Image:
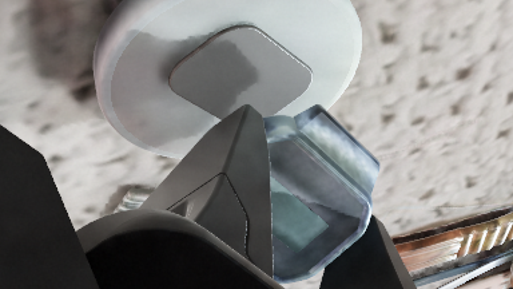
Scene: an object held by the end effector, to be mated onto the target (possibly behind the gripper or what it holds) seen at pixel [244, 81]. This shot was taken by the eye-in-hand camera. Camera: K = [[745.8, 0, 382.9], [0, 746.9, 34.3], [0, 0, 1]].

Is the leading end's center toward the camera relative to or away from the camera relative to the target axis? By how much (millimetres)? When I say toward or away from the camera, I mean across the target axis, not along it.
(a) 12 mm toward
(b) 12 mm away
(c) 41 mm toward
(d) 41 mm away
b
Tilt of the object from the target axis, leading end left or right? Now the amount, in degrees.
2 deg right
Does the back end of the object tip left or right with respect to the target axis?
left
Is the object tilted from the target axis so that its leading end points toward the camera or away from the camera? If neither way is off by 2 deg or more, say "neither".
away
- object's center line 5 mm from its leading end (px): x=283, y=205
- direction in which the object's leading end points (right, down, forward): [-0.28, -0.39, 0.88]
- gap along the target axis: 21 mm
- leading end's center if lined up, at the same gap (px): x=271, y=158
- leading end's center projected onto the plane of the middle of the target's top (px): x=253, y=115
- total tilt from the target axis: 22 deg
